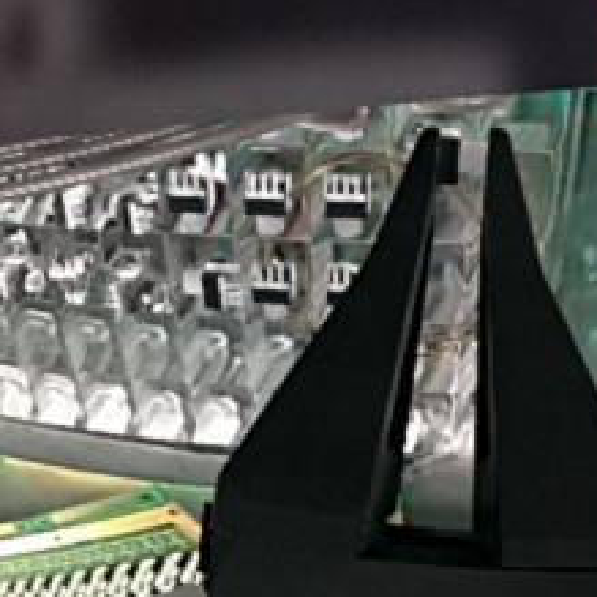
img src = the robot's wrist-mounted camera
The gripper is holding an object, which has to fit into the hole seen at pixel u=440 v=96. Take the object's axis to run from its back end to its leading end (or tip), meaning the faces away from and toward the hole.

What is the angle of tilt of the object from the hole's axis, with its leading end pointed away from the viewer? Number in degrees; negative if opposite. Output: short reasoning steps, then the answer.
If it were straight, the object would be seen about 21° from end-on
It's seen about 12° from end-on
Its back end leans 21 - 12 = 9° toward the viewer, so its leading end points away from the viewer
Answer: 9
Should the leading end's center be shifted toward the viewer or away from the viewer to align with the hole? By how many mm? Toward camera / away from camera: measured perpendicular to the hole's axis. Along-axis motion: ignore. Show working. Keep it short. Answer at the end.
Leading end at (448, 151), hole at (440, 96)
Gap along the axis ≈ 12.2 mm
Pushed straight in, it lands at (445, 132)
Its miss has a component of 36.5 px away from the viewer
Scale that way ≈ 4.24 px/mm
Offset = 36.5 / 4.24 = 8.6 mm
Answer: Toward, 8.6 mm
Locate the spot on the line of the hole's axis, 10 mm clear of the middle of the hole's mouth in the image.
(442, 109)
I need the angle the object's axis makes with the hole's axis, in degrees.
10°
